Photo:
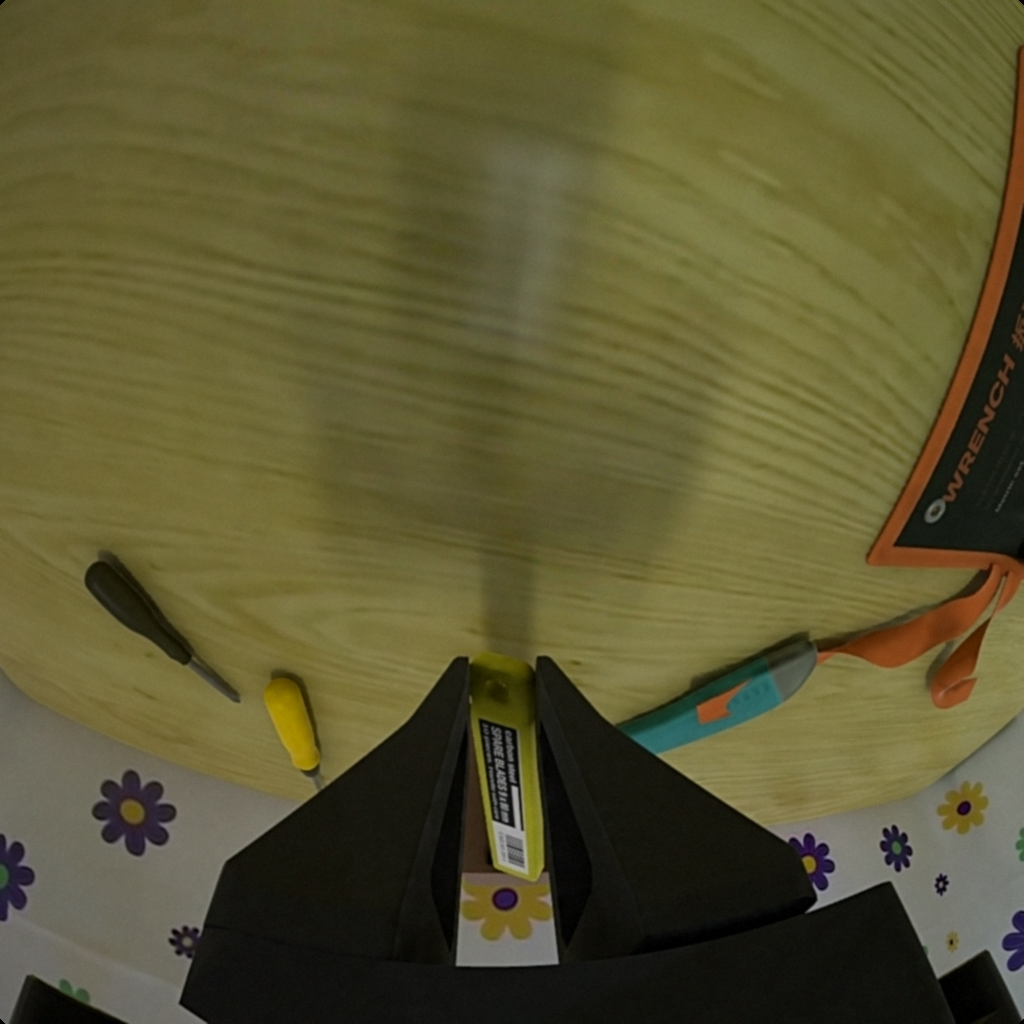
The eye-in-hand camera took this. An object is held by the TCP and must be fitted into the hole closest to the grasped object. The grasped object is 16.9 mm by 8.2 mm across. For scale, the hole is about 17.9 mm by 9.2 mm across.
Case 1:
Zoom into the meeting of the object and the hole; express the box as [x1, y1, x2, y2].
[450, 790, 590, 930]
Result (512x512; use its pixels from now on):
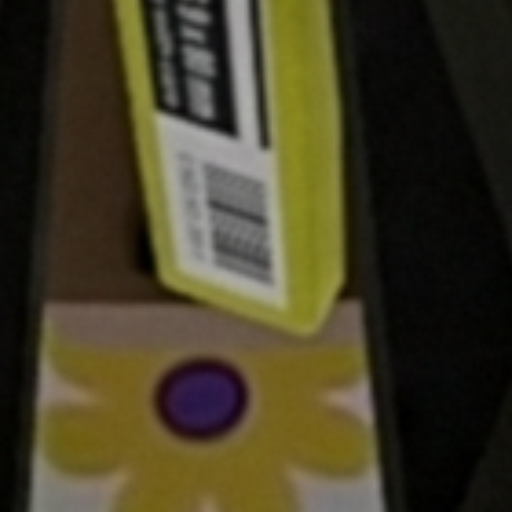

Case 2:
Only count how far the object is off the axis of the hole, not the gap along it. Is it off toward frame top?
No

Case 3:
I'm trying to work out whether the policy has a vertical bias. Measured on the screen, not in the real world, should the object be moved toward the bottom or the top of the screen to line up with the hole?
Top

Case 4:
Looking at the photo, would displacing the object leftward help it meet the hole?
Yes

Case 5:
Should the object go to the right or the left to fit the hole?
It should go to the left.

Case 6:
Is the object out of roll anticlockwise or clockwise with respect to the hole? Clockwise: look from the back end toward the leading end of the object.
Clockwise

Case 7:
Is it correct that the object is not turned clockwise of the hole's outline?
No

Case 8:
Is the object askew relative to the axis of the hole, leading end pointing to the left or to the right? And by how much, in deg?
Right, 1°

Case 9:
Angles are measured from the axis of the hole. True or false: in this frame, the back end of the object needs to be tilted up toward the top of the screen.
False

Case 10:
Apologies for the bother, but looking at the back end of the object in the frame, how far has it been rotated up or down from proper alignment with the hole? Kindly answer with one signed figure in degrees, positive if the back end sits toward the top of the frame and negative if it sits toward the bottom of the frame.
+13°
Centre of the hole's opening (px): [213, 232]
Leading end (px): [251, 283]
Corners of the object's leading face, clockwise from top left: [192, 226], [346, 279], [314, 342], [157, 285]
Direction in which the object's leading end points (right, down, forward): [0.05, 0.92, 0.39]
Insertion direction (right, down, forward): [0.03, 0.81, 0.59]

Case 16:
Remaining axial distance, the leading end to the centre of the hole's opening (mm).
Hard to tell from nearly end-on: probably 0 to 16 mm. A look from the side would help.
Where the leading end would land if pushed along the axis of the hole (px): [252, 291]
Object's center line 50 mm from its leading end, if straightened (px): [238, 147]
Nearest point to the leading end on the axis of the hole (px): [211, 224]
